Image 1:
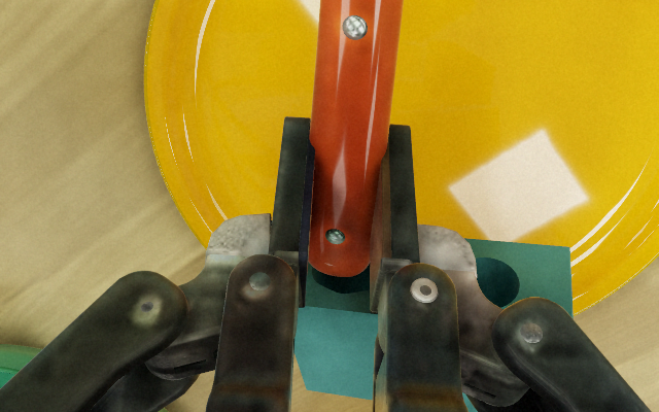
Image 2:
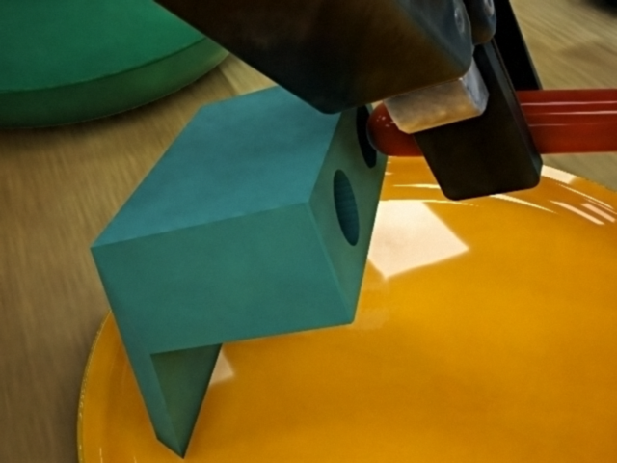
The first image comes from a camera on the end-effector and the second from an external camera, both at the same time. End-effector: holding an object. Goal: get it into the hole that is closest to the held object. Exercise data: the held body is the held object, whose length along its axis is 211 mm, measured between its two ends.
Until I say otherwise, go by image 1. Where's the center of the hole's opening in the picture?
x=348, y=268
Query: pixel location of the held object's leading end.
x=336, y=269
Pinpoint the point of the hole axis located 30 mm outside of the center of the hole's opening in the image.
x=333, y=183
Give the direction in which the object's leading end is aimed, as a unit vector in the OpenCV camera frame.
[-0.05, 0.77, 0.63]
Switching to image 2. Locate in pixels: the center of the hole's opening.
x=366, y=135
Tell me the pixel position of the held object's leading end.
x=368, y=127
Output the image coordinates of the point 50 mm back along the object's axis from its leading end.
x=591, y=119
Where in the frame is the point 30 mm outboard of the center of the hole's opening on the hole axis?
x=494, y=105
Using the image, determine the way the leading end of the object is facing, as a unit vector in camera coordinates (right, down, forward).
[-0.92, -0.02, 0.38]
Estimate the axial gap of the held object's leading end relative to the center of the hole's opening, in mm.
0 mm
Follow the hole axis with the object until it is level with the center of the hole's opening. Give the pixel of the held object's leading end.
x=367, y=127
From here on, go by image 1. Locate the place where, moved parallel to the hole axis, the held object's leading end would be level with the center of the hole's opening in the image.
x=336, y=270
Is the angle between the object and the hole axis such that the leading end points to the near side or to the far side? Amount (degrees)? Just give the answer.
near side, 5°
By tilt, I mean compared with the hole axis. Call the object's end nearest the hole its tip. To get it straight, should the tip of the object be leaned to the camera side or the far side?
Lean it 5° to the far side.
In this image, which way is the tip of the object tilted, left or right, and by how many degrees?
Left, 11 degrees
